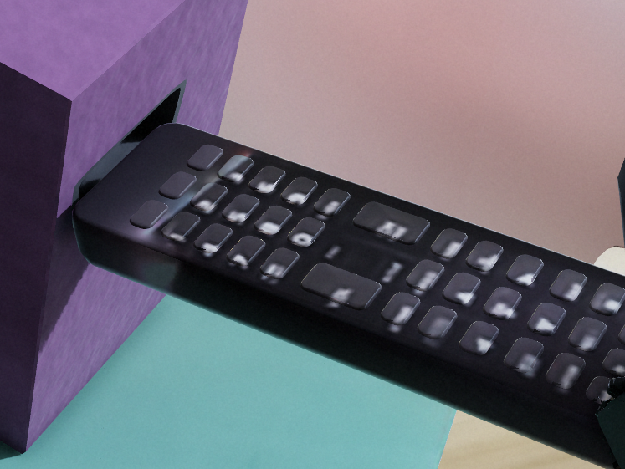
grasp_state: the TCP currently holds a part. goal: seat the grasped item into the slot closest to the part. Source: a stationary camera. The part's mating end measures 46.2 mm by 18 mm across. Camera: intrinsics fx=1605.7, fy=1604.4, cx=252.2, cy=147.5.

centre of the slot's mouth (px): (128, 156)
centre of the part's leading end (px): (117, 187)
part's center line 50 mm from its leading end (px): (289, 251)
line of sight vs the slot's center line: 71°
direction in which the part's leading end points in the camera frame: [-0.86, -0.30, 0.41]
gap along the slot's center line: 3.8 mm
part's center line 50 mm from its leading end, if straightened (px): (287, 281)
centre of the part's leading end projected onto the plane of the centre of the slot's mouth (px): (105, 181)

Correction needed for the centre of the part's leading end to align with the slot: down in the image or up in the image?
up

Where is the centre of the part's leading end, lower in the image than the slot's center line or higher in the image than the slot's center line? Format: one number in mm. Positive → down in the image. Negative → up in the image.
8.3

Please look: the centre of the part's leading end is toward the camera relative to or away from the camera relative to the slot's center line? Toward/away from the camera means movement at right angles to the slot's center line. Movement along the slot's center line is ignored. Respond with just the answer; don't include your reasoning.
toward

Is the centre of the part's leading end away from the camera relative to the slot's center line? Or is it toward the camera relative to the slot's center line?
toward

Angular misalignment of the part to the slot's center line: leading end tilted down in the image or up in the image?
down

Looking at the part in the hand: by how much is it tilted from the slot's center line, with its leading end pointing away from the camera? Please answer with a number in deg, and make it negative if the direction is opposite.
10

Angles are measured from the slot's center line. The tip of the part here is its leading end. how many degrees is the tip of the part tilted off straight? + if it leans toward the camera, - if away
-10°

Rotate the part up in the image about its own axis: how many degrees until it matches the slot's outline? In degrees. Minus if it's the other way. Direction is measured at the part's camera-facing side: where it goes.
1
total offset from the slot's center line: 10.8 mm
